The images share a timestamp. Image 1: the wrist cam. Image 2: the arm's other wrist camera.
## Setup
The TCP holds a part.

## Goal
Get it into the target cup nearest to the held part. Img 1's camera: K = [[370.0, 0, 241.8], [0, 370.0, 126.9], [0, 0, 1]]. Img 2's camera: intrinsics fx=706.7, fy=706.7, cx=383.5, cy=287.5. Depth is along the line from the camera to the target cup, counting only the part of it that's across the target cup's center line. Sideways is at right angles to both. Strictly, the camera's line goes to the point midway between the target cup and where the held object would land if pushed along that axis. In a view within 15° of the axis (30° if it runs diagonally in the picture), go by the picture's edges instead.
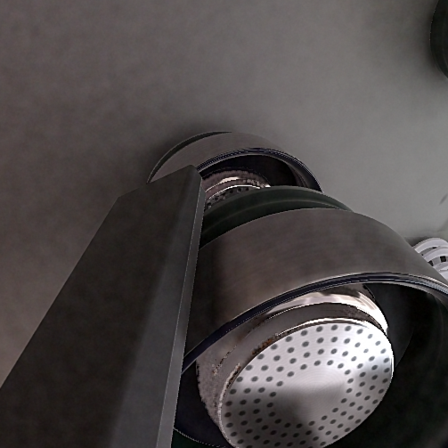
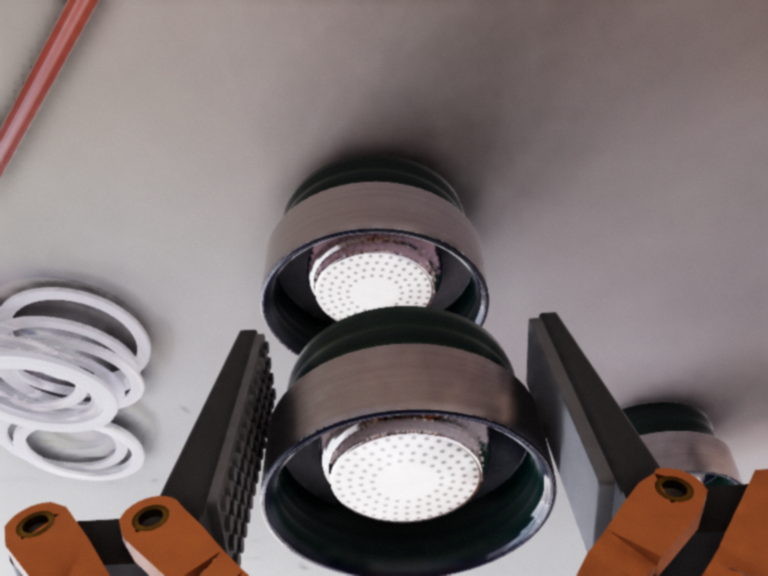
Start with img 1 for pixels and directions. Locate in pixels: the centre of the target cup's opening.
(244, 242)
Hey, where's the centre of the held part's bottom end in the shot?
(266, 284)
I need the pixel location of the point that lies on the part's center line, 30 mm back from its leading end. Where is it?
(310, 394)
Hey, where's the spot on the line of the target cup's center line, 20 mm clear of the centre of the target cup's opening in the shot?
(268, 278)
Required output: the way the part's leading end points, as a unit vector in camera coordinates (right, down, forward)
[-0.22, -0.32, 0.92]
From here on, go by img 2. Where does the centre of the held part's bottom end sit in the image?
(401, 386)
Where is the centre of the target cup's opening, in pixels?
(375, 311)
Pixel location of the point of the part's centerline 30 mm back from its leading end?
(407, 480)
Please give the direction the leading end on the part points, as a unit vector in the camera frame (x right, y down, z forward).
[-0.03, -0.64, 0.77]
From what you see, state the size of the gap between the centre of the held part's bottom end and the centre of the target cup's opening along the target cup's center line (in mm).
28.0 mm
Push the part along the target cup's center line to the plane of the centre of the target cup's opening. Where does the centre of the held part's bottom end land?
(397, 307)
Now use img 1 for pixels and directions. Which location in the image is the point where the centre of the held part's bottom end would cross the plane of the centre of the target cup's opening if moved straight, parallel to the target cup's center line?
(231, 231)
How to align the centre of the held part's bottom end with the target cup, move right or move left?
right
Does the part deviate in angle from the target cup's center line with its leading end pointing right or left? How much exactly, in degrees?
right, 9 deg
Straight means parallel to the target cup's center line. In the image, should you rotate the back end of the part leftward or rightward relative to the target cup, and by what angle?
Rightward, 9°
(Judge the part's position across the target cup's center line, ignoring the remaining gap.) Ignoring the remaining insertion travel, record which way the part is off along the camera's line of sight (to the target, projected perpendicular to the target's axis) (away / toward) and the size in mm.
Toward, 6.8 mm
